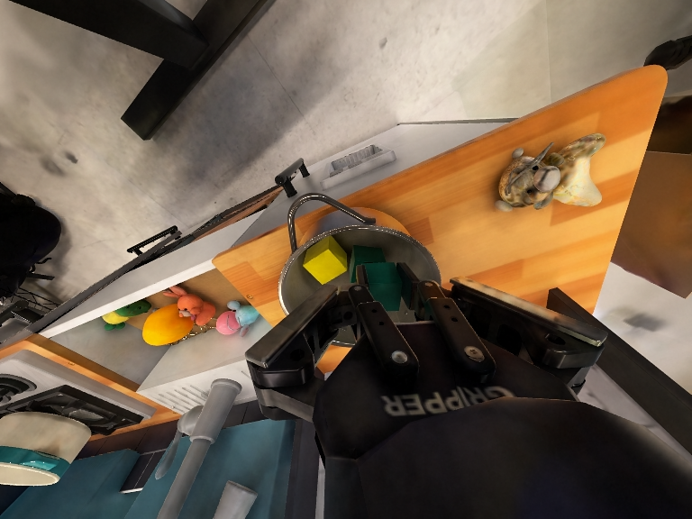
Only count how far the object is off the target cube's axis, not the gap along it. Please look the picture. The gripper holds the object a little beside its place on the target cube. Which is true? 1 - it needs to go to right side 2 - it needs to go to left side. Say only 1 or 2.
2

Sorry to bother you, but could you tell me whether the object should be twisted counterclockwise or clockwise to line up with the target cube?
Clockwise
